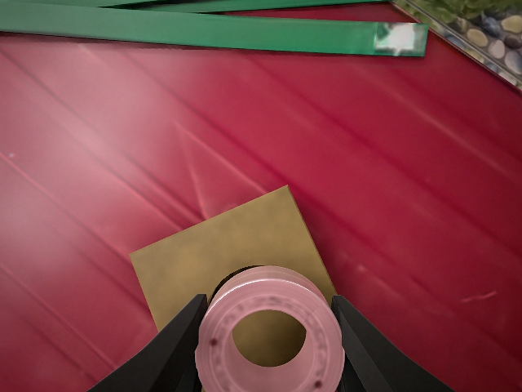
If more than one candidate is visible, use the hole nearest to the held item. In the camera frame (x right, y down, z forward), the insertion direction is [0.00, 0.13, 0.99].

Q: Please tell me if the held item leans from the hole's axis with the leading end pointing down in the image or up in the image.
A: Up
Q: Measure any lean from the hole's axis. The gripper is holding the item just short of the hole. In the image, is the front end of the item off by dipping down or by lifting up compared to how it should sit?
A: up
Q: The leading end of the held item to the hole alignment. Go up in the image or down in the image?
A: Down
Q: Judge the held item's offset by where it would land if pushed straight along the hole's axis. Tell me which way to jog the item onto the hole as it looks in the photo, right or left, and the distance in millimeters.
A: Left, 3 millimeters
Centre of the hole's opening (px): (259, 322)
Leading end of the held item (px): (269, 329)
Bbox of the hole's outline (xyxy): [203, 265, 316, 382]
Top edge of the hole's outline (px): (259, 265)
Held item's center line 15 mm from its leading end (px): (269, 351)
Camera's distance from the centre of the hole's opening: 13.3 cm
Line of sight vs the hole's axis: 14 degrees
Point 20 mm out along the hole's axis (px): (259, 339)
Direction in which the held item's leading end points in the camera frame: [0.02, -0.01, 1.00]
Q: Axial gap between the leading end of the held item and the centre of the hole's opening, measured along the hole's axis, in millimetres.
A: Hard to tell when looking along the axis: about 9 to 23 mm. A look from the side would help.
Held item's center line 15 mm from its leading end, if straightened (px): (270, 344)
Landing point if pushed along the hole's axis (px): (268, 316)
